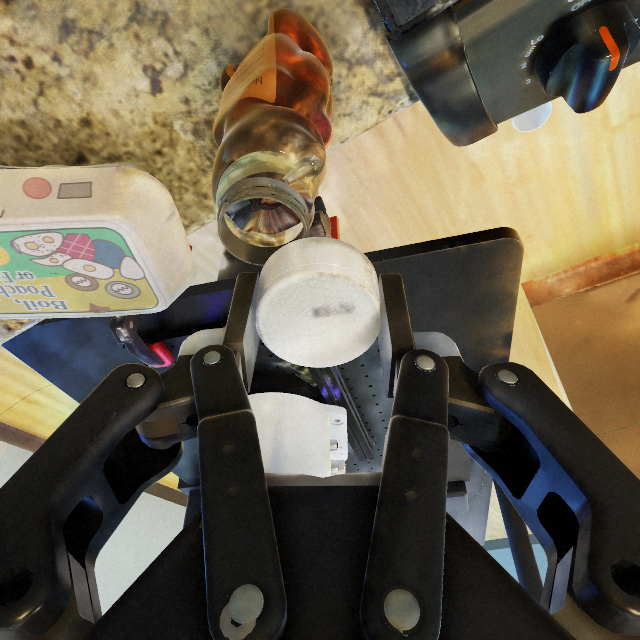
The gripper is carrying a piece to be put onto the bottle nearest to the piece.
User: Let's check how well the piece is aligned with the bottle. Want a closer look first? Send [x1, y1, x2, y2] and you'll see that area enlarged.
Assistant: [140, 100, 450, 410]
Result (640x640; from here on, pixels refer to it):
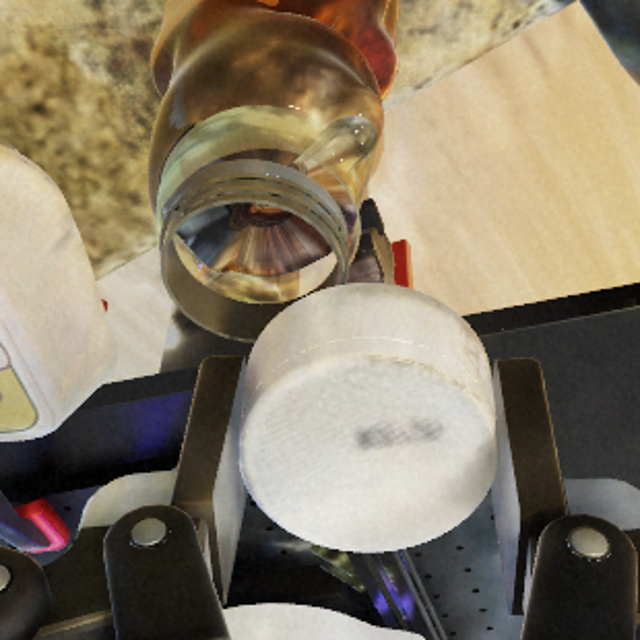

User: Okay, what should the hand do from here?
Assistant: Tilt the piece's rear end 10° away from the camera, pivoting on its leading end. Shift the piece 20.9 mm left and 2.0 mm towards the camera. Then slide it straight on.

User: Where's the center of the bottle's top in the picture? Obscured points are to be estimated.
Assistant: (253, 276)

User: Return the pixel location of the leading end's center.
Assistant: (368, 389)

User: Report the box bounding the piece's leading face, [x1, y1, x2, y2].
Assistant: [245, 281, 490, 481]

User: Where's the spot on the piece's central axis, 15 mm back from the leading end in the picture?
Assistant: (368, 447)

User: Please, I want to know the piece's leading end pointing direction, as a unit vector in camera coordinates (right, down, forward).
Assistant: [-0.01, -0.64, 0.77]

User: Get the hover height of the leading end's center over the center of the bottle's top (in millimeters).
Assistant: 24.7 mm

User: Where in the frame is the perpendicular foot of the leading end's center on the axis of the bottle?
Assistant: (241, 374)

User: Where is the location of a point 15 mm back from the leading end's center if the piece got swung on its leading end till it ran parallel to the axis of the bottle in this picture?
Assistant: (368, 459)

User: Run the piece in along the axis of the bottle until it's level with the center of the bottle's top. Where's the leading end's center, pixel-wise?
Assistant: (367, 292)
